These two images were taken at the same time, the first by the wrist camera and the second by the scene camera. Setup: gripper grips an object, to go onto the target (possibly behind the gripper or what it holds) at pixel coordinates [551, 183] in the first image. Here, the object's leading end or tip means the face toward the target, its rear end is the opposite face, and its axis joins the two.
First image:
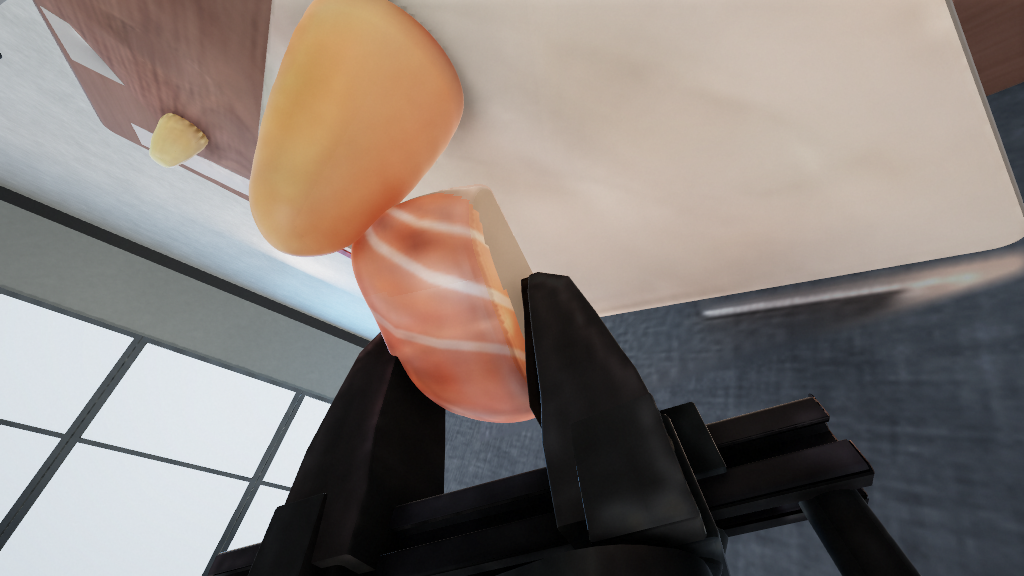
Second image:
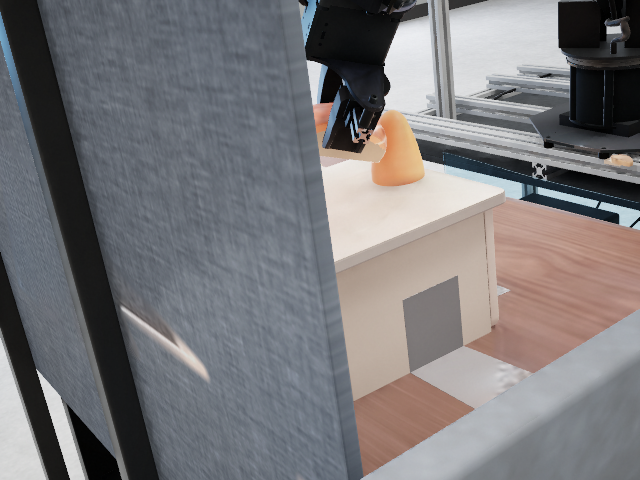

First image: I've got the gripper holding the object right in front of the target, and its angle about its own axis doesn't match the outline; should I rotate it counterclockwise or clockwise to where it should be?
Rotate it 24° counterclockwise.
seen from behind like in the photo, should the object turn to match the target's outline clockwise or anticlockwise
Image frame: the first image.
anticlockwise
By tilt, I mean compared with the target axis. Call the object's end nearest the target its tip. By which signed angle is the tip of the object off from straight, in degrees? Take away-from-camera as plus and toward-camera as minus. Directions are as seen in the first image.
+25°
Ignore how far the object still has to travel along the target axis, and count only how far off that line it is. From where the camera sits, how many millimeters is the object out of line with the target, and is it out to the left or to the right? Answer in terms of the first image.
9.1 mm, to the left
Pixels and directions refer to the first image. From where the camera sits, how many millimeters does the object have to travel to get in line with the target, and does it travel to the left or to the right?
9.1 mm, to the right
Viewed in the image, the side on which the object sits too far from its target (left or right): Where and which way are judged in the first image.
Left
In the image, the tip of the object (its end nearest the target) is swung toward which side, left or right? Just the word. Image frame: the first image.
left
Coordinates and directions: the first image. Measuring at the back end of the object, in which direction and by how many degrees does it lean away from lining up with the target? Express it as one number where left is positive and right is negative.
-2°
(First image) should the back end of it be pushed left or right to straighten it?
left
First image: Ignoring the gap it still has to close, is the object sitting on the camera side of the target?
No
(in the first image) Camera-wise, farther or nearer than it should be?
Farther
